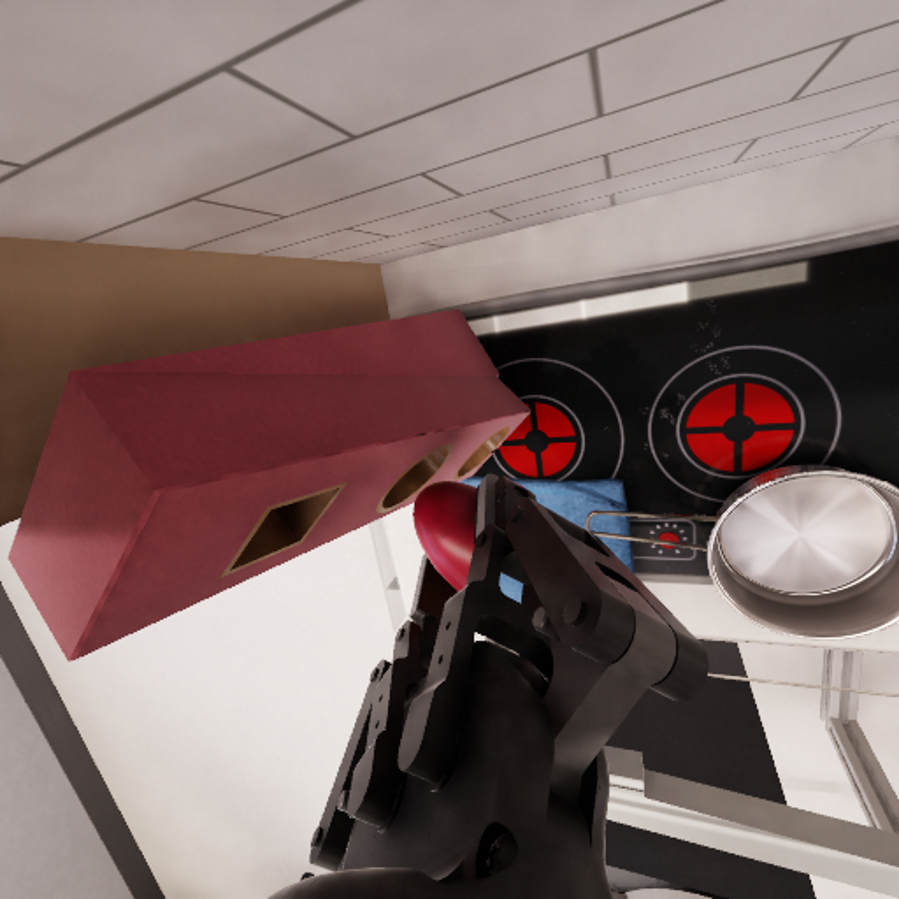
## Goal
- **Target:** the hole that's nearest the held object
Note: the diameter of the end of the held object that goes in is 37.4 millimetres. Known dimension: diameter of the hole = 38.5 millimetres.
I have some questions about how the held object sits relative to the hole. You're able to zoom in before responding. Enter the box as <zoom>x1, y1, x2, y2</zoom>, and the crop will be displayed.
<zoom>320, 410, 510, 600</zoom>
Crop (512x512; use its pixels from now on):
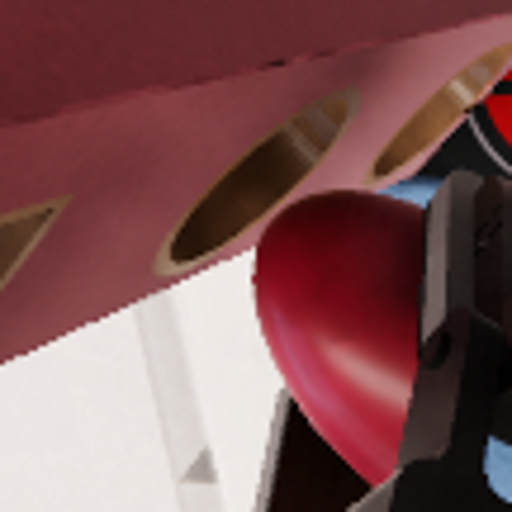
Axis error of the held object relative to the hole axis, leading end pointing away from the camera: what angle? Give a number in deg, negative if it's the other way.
-7.9
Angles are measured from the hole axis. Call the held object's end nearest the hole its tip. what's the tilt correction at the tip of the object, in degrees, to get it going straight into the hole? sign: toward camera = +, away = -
-7.9°
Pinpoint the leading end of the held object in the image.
[272, 218]
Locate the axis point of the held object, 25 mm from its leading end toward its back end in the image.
[395, 328]
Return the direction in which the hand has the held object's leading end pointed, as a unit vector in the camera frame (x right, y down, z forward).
[-0.75, -0.66, 0.08]
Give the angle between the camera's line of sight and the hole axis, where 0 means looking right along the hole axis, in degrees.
76.6°
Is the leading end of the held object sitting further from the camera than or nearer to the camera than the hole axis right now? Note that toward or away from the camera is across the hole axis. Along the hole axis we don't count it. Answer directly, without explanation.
nearer
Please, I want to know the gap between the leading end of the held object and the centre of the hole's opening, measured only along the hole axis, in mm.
8 mm
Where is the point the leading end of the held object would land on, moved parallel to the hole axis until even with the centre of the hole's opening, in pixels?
[238, 179]
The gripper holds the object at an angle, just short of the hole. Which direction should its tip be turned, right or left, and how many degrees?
Right, 6.4 degrees
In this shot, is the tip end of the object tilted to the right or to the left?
It's tilted to the left.
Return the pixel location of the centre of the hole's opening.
[261, 183]
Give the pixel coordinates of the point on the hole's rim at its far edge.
[277, 202]
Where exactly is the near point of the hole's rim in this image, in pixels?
[241, 160]
